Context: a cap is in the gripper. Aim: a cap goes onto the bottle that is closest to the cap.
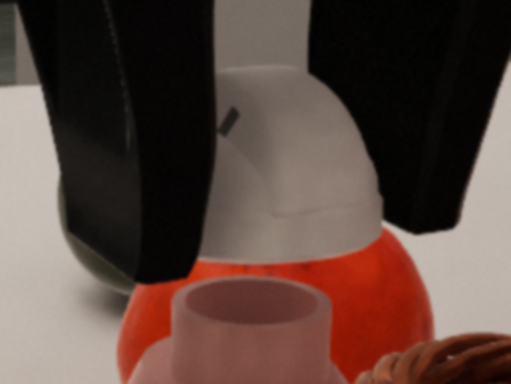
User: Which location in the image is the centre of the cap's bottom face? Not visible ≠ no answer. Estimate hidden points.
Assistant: (258, 238)

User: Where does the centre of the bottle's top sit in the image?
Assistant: (251, 301)

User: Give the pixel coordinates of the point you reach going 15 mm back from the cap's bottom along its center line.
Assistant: (257, 107)

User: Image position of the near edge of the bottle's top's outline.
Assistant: (250, 329)

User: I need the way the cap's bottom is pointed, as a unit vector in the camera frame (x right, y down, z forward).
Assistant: [0.02, 0.96, 0.26]

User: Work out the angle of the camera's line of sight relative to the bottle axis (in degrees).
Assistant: 70.4°

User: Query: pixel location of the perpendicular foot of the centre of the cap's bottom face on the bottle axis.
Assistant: (253, 228)

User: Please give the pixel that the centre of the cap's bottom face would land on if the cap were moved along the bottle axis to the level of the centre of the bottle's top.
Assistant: (256, 311)

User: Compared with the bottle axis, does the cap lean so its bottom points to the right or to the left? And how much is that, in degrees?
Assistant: Right, 1.9°

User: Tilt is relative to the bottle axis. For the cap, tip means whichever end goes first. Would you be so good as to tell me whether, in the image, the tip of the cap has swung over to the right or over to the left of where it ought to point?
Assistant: It has swung 1.9° over to the right.

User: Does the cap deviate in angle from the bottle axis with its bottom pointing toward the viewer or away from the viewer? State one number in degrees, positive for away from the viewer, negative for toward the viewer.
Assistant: -5.3

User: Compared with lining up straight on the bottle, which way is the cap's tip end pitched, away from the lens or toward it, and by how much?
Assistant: Toward the lens, 5.3°

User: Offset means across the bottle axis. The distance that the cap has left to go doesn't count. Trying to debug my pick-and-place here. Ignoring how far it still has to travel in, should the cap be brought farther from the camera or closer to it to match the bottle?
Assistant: Farther

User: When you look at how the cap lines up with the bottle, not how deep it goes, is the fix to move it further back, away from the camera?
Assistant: Yes
